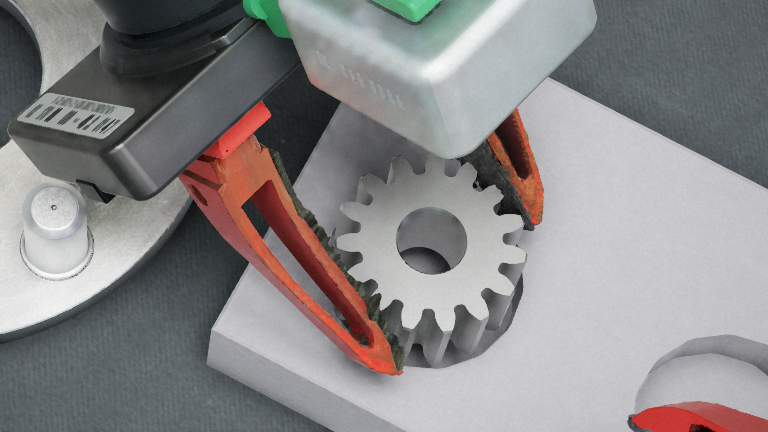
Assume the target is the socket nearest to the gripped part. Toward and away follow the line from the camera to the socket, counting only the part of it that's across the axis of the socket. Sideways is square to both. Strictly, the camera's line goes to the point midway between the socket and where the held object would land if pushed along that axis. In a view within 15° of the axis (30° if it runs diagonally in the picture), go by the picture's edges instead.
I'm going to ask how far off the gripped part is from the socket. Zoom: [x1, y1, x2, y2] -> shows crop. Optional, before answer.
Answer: [250, 72, 610, 432]
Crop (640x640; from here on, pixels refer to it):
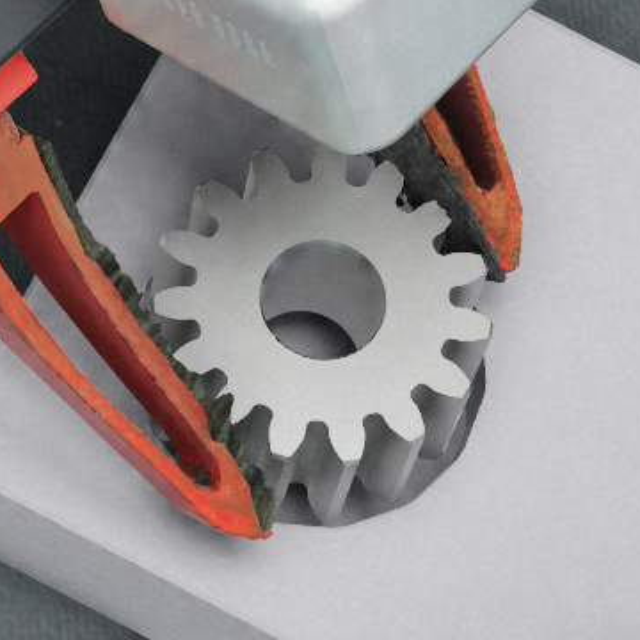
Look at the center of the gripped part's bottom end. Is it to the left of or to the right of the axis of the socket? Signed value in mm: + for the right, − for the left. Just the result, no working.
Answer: -0.5
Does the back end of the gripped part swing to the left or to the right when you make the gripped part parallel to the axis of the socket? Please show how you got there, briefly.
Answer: Lower end at (302, 366)
20 mm back along its center line: (318, 314)
If it were straight, that would be at (323, 314)
The difference has a component of 4.7 px to the left
At about 8.07 px/mm, that's 4.7 / 8.07 = 0.6 mm
Its back end leans asin(0.6 / 20) = 2° that way, so its lower end points to the right
Answer: Right
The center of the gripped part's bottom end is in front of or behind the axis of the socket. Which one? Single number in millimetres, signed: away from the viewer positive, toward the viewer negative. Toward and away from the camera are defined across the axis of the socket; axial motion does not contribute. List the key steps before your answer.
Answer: Lower end at (302, 366), socket at (310, 356)
Gap along the axis ≈ 0.9 mm
Pushed straight in, it lands at (301, 369)
Its miss has a component of 15.3 px toward the viewer
Scale that way ≈ 7.27 px/mm
Offset = 15.3 / 7.27 = 2.1 mm
Answer: -2.1
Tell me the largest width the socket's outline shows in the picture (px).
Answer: 356 px
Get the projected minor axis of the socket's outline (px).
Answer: 330 px
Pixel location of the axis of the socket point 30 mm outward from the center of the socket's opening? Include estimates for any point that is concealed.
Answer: (343, 276)
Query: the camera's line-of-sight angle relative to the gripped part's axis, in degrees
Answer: 20 degrees
